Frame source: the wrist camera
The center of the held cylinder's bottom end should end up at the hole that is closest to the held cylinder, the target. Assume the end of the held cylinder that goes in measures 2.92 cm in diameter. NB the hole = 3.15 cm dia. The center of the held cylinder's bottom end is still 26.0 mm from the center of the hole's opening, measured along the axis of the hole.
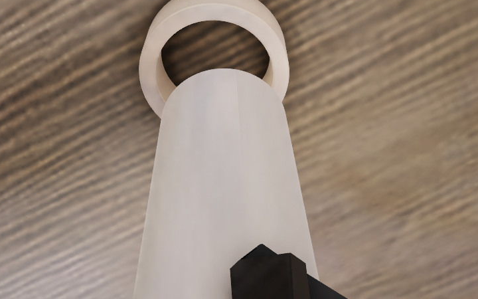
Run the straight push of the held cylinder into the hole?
Not yet. Shift the held cylinder 3 mm to the left. Then push it straight in.
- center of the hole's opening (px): [214, 76]
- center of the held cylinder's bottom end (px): [224, 124]
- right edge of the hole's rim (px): [273, 80]
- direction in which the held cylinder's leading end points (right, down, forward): [-0.04, -0.52, 0.86]
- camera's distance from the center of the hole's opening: 16.6 cm
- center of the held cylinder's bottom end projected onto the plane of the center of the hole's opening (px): [225, 76]
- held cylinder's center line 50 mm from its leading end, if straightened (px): [219, 278]
